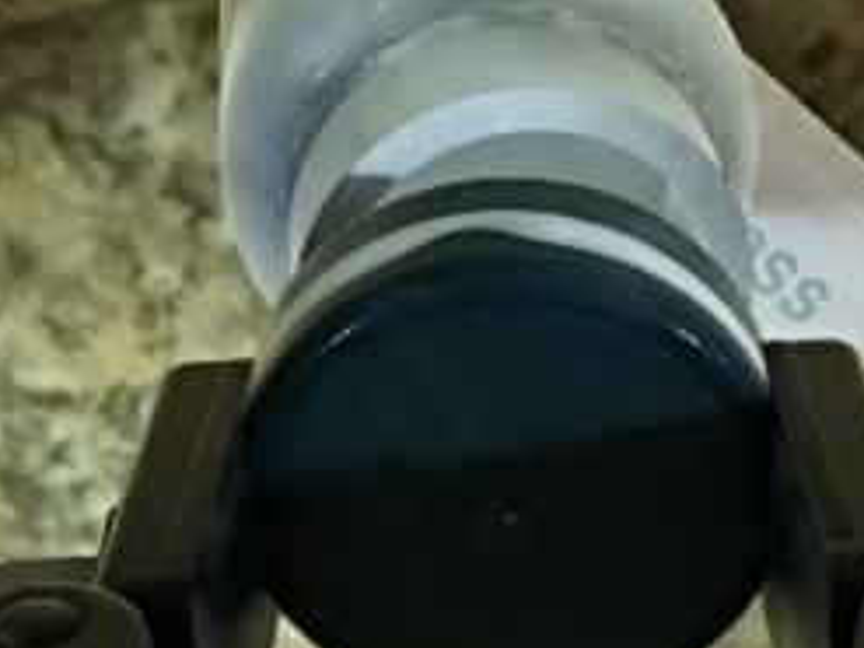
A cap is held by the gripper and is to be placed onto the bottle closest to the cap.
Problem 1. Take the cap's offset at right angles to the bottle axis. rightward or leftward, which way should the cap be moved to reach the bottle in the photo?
rightward

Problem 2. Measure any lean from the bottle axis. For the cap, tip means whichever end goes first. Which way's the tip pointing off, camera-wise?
Away from the camera.

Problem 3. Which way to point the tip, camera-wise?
Toward the camera.

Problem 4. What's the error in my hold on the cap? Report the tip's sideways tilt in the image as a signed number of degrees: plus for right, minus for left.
6.2°

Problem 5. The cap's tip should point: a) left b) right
a

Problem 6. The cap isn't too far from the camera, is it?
Yes, it is.
